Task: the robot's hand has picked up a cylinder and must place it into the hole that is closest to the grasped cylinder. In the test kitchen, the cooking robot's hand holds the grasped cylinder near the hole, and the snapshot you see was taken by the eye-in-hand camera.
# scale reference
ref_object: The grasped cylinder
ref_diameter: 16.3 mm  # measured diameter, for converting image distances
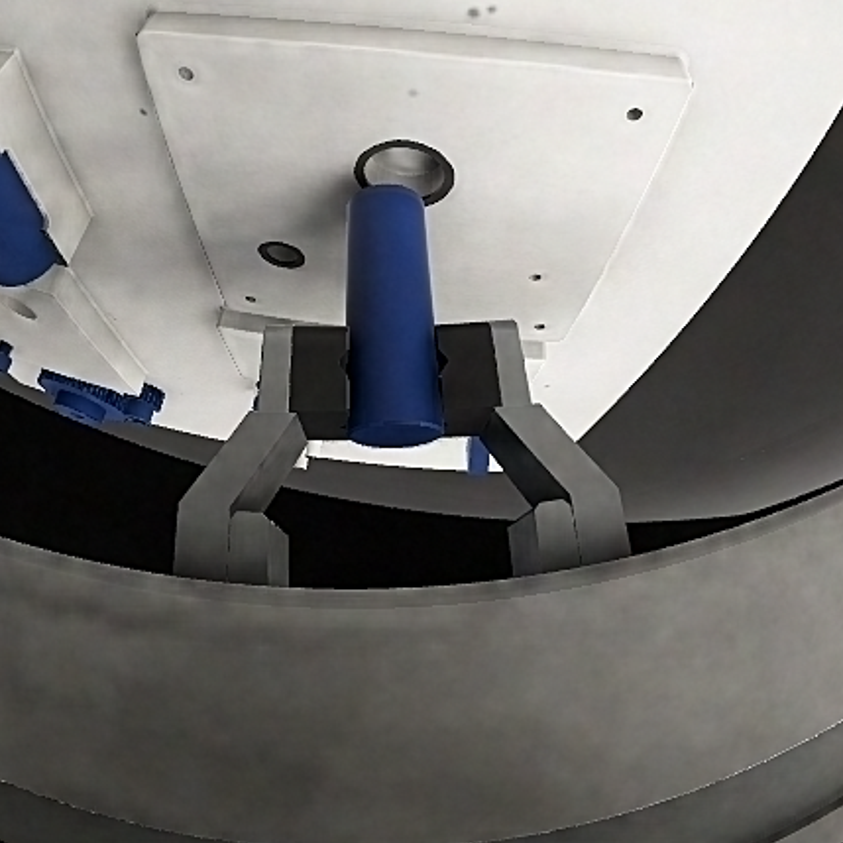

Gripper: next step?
Tilt the cylinder's tail end 7.5° to the left, pivoting on its leading end. Move the cylinder 3.1 mm to the right and 2.2 mm toward the viewer. Then push it straight in.
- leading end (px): [385, 206]
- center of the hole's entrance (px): [404, 176]
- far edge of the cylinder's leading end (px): [383, 228]
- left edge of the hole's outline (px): [363, 170]
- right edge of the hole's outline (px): [444, 181]
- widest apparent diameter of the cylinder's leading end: 76 px
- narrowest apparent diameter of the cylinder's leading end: 47 px
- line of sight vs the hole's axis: 48.7°
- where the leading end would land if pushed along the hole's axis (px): [389, 180]
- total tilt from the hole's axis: 7.5°
